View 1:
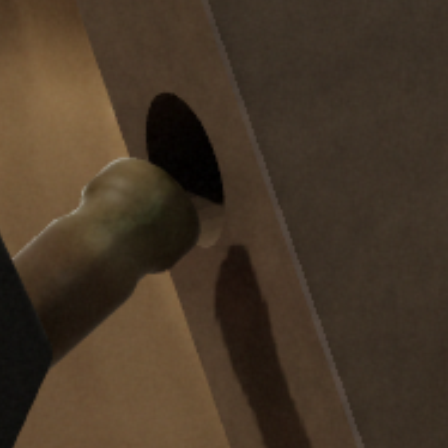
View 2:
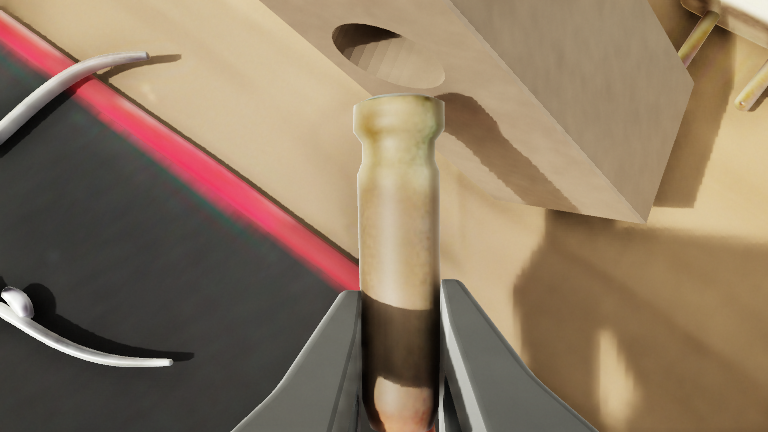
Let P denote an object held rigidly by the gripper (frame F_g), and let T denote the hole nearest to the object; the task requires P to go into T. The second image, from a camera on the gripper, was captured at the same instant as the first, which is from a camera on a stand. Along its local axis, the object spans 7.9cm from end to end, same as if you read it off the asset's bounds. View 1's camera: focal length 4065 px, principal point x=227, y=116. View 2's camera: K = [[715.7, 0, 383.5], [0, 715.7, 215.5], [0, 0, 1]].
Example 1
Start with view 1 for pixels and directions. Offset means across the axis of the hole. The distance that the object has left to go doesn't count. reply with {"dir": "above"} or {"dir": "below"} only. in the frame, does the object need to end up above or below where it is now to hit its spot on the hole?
{"dir": "above"}
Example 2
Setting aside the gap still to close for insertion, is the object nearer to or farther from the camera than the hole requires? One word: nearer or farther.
nearer
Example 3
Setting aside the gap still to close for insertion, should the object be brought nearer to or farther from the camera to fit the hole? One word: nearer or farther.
farther
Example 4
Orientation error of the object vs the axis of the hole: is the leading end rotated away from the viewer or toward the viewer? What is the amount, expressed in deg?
15° away
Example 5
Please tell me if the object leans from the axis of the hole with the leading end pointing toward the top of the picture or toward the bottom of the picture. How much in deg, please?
23° up
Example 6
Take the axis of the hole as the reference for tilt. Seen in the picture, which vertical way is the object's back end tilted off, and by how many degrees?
Down, 23°
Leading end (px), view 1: x=157, y=200
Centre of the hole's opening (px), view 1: x=184, y=169
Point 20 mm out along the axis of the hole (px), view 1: x=32, y=216
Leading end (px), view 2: x=398, y=98
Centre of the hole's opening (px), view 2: x=387, y=57
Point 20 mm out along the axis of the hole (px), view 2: x=339, y=166
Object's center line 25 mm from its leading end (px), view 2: x=405, y=254
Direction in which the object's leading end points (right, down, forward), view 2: [-0.04, -1.00, 0.04]
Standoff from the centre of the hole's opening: 6 mm
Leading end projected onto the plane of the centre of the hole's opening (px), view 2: x=412, y=66
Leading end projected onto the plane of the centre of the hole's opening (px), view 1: x=201, y=186
